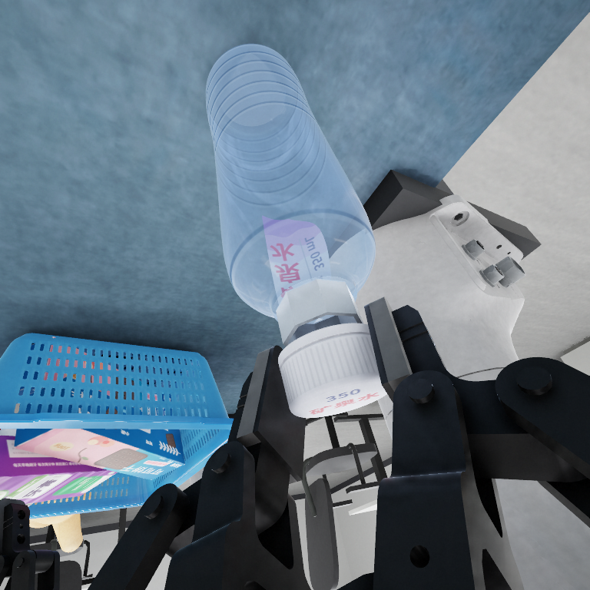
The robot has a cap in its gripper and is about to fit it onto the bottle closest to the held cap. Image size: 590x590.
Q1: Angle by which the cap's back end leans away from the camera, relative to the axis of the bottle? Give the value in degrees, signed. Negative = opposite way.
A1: +5.1
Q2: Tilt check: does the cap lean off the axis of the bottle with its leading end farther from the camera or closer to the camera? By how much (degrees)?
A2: closer, 5.1°
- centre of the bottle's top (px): (324, 336)
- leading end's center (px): (328, 348)
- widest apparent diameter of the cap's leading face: 104 px
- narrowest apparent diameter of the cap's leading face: 39 px
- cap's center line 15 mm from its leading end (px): (342, 394)
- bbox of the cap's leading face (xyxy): [277, 322, 378, 370]
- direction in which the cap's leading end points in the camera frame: [-0.23, -0.82, 0.52]
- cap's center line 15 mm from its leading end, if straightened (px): (341, 393)
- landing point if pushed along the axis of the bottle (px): (324, 335)
